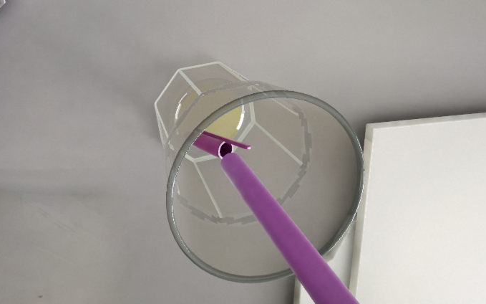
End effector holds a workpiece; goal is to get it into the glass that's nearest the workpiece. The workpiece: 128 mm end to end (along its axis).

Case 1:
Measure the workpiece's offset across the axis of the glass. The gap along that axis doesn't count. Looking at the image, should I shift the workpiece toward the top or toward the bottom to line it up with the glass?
Shift it toward the bottom of the image.
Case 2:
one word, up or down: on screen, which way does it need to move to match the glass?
down
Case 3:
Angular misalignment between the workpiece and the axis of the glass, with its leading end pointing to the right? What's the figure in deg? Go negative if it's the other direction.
0
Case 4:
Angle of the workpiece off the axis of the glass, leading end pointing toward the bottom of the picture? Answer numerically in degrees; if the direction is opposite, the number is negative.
0
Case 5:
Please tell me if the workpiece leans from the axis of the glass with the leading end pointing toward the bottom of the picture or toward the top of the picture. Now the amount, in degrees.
0°
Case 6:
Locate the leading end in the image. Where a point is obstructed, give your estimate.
(231, 163)
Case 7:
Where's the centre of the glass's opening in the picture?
(271, 194)
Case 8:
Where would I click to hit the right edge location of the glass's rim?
(360, 182)
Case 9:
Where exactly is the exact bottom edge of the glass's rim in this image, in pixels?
(269, 278)
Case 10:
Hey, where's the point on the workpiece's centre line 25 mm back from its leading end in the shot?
(252, 190)
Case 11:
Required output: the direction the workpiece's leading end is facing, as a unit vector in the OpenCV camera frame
[-0.31, -0.38, 0.87]
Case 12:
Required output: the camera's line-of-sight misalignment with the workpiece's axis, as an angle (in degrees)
28°
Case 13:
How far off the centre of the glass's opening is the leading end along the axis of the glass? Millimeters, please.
12 mm
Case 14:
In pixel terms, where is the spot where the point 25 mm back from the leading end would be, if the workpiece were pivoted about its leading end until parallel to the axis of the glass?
(251, 190)
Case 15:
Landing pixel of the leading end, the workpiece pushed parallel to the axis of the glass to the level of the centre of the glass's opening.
(222, 151)
